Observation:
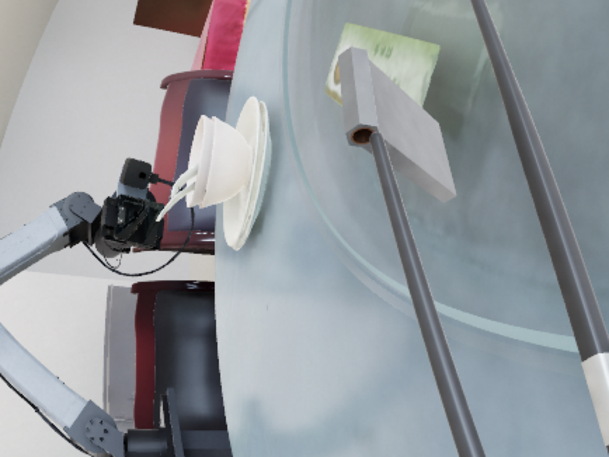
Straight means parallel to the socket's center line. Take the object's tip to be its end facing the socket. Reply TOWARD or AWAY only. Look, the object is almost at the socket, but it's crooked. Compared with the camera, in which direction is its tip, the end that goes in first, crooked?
AWAY
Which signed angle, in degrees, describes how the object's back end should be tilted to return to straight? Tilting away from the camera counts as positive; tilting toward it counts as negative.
+2°
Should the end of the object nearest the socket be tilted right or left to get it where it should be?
right
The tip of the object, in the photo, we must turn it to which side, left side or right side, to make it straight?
right
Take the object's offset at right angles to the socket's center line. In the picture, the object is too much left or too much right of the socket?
Too much right
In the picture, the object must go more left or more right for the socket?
More left
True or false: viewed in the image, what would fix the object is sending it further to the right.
False
